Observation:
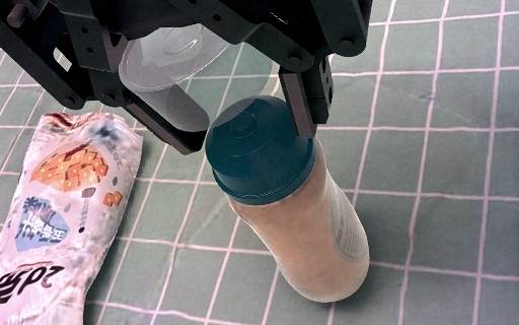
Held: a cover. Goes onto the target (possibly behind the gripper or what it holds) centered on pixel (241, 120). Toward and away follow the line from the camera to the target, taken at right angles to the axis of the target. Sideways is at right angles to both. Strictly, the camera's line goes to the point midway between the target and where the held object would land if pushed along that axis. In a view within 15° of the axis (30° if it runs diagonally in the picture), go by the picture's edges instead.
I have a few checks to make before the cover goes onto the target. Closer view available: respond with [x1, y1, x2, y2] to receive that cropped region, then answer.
[130, 0, 340, 210]
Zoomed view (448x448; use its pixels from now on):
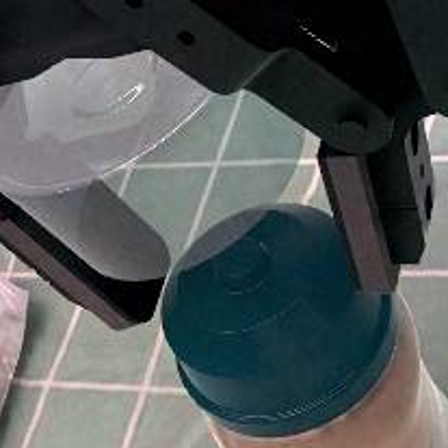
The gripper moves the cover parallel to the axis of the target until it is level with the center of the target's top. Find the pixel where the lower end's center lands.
(237, 255)
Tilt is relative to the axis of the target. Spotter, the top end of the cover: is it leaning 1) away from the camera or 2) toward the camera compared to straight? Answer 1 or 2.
1
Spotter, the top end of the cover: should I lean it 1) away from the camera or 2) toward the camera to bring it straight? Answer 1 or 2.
2
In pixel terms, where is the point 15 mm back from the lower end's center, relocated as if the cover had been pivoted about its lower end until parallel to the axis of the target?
(152, 121)
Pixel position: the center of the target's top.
(237, 256)
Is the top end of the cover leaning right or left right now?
Left
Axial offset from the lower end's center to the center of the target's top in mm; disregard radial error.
24.8 mm
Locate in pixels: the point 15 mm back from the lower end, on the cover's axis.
(143, 118)
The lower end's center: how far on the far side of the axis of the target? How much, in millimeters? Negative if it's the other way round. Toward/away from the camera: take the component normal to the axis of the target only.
0.3
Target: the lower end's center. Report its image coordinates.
(187, 176)
